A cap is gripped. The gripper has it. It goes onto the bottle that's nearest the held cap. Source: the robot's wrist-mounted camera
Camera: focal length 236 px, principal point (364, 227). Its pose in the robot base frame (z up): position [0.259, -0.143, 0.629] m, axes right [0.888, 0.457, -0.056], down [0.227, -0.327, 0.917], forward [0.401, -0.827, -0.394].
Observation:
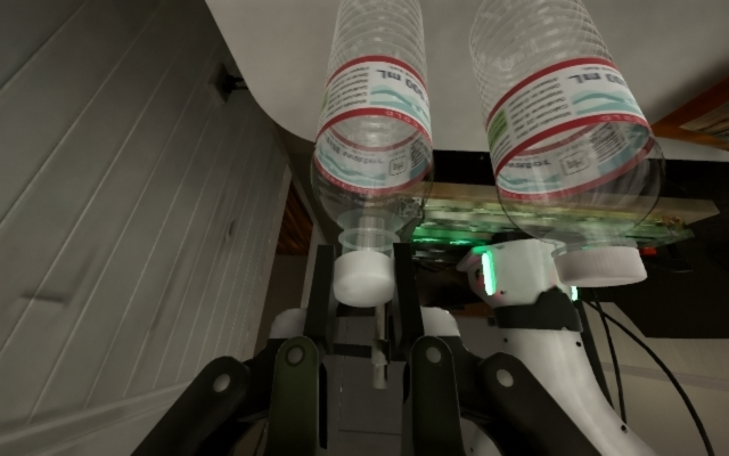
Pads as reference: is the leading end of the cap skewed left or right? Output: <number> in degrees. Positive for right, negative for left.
0
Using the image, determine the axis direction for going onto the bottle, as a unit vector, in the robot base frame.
[0.00, 0.00, -1.00]
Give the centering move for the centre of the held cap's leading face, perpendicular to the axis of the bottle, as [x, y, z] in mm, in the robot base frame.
[1.4, 0.7, 0.0]
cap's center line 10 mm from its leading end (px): (364, 290)
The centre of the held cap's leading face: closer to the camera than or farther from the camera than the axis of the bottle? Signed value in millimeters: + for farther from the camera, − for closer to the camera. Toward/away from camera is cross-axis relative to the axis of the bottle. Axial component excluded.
-0.1
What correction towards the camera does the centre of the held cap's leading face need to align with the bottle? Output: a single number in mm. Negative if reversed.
-0.1
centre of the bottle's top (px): (369, 242)
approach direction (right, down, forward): [0.06, -0.92, 0.39]
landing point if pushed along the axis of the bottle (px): (365, 242)
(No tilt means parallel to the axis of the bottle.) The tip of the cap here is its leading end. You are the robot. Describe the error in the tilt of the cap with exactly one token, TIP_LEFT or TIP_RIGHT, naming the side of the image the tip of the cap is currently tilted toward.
TIP_LEFT
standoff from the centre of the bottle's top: 12.9 mm
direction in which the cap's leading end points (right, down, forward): [0.00, -0.72, 0.70]
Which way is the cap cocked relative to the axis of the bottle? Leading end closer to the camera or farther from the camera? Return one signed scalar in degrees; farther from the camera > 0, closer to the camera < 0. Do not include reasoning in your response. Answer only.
21
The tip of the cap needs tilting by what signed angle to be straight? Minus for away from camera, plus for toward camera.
+21°
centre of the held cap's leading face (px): (364, 270)
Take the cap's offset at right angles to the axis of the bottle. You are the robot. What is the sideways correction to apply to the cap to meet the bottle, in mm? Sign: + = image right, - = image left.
+1.6 mm
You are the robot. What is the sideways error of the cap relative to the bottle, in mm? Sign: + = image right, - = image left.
-1.6 mm
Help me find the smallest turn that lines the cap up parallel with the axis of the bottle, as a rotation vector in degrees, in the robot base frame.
[20, 7, 0]
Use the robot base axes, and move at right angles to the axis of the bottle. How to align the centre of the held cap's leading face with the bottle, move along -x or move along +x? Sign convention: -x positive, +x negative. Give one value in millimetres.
-1.4
